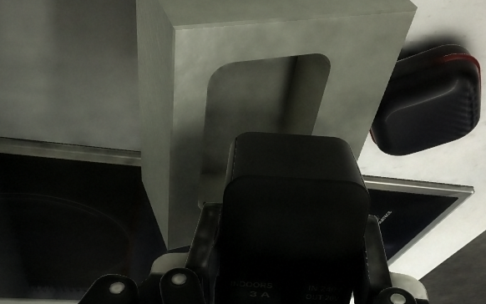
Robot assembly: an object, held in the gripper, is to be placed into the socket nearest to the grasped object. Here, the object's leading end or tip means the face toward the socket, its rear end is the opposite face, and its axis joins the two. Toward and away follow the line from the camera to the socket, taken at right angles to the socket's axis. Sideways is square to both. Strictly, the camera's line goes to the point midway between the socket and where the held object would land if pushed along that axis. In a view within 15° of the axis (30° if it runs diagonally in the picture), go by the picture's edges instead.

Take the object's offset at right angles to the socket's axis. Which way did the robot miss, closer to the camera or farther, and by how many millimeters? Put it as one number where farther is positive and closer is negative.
+22.5 mm

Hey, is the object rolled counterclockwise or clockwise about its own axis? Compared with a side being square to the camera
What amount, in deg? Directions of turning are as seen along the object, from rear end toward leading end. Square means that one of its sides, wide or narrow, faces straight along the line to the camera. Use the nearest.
clockwise, 9°

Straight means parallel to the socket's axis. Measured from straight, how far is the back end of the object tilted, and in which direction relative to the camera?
29°, toward the camera

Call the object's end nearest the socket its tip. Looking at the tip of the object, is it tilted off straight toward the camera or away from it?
Away

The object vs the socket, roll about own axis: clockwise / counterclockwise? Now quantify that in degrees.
counterclockwise, 1°

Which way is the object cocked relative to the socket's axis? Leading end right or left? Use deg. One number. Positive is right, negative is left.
12

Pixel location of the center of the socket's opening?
(259, 141)

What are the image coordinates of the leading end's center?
(283, 218)

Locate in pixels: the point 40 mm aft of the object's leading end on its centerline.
(287, 275)

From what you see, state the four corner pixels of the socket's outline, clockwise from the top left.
(209, 64), (335, 51), (294, 195), (196, 215)

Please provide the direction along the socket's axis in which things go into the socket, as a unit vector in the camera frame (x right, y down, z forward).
[-0.37, -0.74, 0.57]

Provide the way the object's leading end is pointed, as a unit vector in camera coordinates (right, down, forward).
[0.03, -0.51, 0.86]

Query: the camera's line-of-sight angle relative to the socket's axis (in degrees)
48°

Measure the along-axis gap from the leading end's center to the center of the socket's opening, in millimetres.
23.8 mm

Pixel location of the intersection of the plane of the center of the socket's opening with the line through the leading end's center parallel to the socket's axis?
(261, 179)
